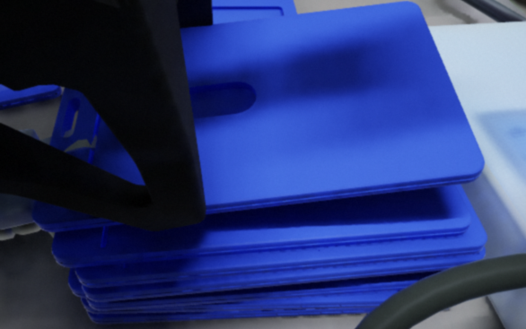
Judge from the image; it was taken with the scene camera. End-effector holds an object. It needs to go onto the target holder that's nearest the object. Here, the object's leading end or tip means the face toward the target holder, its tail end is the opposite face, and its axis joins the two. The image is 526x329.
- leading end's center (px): [253, 106]
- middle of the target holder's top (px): [262, 148]
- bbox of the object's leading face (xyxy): [35, 10, 486, 235]
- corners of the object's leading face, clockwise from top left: [81, 50], [415, 10], [486, 182], [35, 235]
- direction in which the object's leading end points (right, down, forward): [0.07, 0.57, 0.82]
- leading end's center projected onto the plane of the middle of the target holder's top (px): [252, 142]
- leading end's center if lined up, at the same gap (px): [263, 112]

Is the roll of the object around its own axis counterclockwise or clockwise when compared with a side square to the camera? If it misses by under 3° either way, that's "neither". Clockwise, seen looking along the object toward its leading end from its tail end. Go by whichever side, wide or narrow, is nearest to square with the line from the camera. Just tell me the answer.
clockwise

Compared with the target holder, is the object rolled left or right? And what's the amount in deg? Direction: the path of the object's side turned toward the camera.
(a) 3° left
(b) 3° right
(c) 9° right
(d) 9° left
a

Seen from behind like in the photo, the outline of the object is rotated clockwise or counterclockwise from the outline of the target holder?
clockwise

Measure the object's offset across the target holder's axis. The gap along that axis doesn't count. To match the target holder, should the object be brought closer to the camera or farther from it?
Closer

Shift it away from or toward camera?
Toward

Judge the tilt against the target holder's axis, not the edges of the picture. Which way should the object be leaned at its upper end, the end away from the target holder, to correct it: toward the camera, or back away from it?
Back away from it
